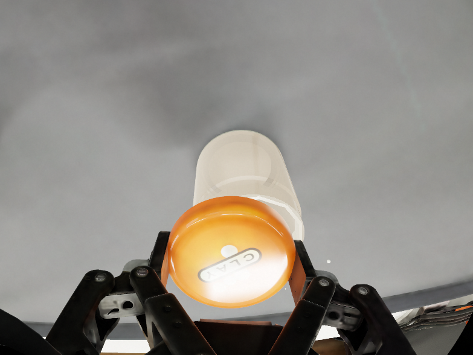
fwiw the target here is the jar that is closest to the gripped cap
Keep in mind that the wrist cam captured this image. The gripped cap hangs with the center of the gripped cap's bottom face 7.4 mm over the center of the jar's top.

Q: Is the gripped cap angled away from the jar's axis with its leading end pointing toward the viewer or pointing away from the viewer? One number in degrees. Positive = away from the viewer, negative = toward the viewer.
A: 8
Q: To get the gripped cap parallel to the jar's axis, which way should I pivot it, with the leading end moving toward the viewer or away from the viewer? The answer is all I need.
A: Toward
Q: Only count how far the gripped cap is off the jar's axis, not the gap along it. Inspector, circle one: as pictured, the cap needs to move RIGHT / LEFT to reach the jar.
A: Right
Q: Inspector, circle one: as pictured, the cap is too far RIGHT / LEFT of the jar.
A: Left
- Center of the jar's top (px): [249, 241]
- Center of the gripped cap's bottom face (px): [230, 250]
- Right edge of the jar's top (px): [303, 235]
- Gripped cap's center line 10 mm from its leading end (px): [231, 261]
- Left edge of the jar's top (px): [195, 245]
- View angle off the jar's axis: 44°
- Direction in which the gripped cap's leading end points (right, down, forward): [-0.01, -0.51, 0.86]
